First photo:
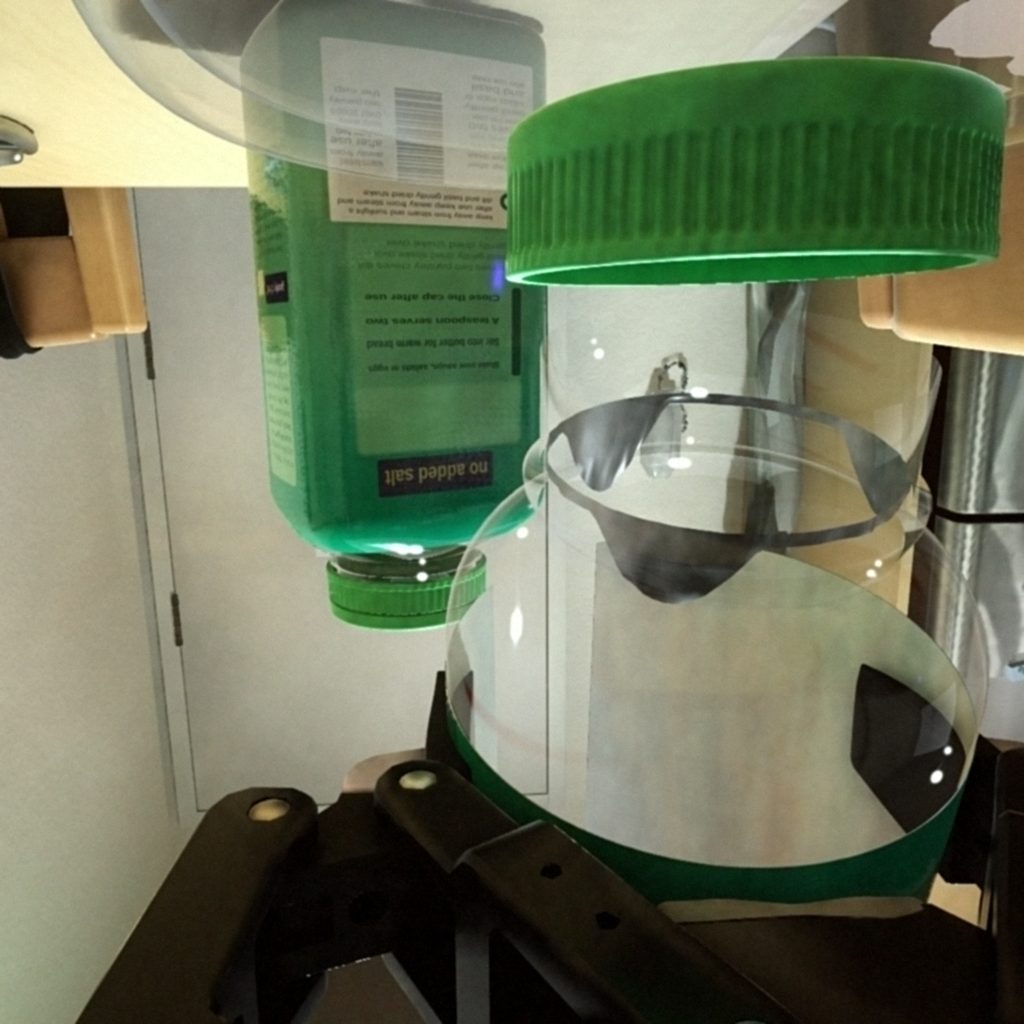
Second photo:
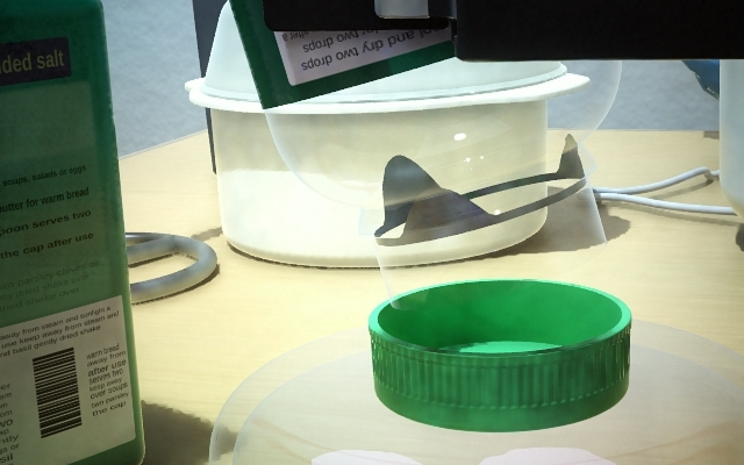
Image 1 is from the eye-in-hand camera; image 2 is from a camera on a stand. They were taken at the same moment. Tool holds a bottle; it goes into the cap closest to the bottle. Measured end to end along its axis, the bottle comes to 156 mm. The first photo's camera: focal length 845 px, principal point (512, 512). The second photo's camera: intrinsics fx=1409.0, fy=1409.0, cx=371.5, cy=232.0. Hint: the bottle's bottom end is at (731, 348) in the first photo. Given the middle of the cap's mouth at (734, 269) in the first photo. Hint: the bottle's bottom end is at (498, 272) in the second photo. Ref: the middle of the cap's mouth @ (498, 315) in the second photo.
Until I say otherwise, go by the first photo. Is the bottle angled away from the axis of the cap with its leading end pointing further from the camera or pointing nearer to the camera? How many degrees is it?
Nearer, 14°

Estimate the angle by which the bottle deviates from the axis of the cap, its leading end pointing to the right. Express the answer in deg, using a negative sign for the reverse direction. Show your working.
Leading end at (731, 348)
50 mm back along its center line: (697, 656)
If it were straight, that would be at (715, 700)
The difference has a component of 21.4 px to the left
At about 6.78 px/mm, that's 21.4 / 6.78 = 3.2 mm
Its tail end leans asin(3.2 / 50) = 4° that way, so its leading end points to the right
So: 4
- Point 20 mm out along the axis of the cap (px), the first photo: (727, 423)
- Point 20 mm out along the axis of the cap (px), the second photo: (495, 230)
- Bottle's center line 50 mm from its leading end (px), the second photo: (435, 58)
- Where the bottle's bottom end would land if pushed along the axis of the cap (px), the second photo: (499, 315)
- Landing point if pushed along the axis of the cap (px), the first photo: (735, 269)

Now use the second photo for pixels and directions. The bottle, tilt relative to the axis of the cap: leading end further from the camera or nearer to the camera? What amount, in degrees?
Nearer, 4°

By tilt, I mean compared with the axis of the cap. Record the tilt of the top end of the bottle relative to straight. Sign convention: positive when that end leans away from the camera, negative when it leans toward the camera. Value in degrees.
4°
